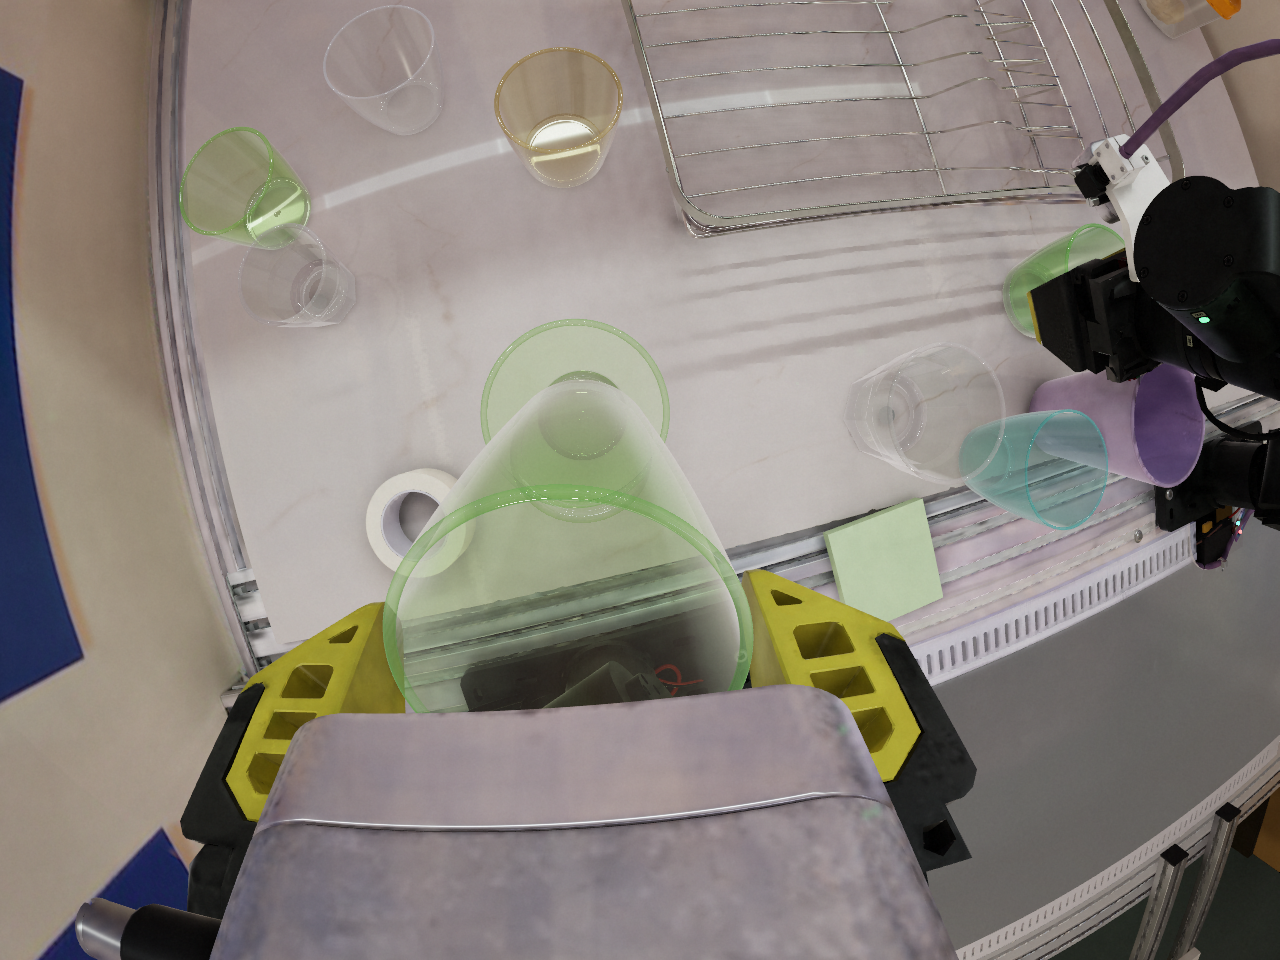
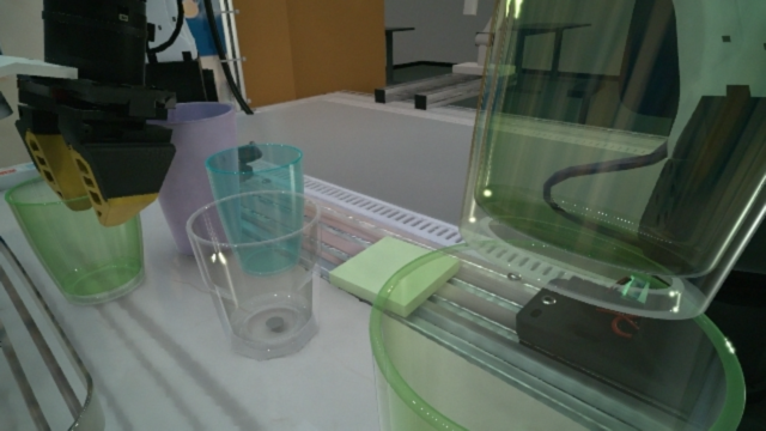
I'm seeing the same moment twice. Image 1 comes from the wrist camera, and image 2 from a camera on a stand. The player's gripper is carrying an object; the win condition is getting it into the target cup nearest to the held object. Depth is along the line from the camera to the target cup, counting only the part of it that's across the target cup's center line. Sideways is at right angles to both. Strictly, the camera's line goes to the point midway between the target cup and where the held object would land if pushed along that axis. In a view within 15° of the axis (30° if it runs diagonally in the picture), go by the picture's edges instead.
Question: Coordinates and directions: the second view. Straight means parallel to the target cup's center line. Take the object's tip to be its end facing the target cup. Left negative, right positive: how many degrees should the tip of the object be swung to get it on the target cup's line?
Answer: 9°
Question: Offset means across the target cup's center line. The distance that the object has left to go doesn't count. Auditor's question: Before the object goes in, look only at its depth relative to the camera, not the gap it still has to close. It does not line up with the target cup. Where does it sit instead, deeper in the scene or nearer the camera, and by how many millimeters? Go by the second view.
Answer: Deeper in the scene, 14 mm
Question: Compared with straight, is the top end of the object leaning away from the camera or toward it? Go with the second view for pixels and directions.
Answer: Away
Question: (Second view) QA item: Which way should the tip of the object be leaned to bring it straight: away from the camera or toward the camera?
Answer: The tip should be leaned 14° away from the camera.
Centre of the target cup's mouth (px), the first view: (574, 413)
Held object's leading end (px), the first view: (581, 448)
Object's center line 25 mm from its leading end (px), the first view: (579, 470)
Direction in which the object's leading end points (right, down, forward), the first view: [-0.06, -0.38, 0.92]
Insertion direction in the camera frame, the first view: [-0.06, -0.09, 0.99]
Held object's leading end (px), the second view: (570, 260)
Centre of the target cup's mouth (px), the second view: (537, 317)
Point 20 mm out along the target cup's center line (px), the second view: (548, 245)
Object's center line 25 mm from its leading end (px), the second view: (603, 167)
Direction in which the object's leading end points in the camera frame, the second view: [-0.22, 0.94, 0.26]
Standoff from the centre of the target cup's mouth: 9 mm
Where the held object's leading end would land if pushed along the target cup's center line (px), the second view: (565, 291)
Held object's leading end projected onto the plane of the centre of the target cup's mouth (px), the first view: (582, 447)
